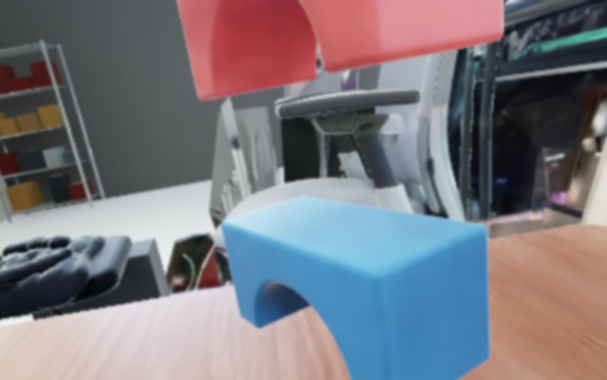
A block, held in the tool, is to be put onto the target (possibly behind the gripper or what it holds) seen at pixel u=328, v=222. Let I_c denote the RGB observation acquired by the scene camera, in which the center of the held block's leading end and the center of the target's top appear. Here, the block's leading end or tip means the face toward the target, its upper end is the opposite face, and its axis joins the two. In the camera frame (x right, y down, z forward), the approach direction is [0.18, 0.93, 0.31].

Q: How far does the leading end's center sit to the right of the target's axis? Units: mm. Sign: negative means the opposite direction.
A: 2

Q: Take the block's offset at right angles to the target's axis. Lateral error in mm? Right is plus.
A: 2 mm

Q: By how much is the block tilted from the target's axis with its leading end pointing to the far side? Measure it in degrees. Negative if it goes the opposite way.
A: 1

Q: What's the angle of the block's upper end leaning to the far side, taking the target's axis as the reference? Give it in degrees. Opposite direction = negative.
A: -1

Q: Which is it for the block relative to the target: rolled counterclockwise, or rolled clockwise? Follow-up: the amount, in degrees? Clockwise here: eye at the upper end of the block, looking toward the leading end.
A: Counterclockwise, 1 degree
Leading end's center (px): [320, 77]
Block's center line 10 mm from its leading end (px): [313, 23]
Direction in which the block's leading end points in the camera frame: [0.18, 0.93, 0.32]
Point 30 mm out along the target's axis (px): [309, 84]
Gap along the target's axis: 31 mm
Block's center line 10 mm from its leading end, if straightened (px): [313, 23]
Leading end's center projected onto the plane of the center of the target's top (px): [339, 221]
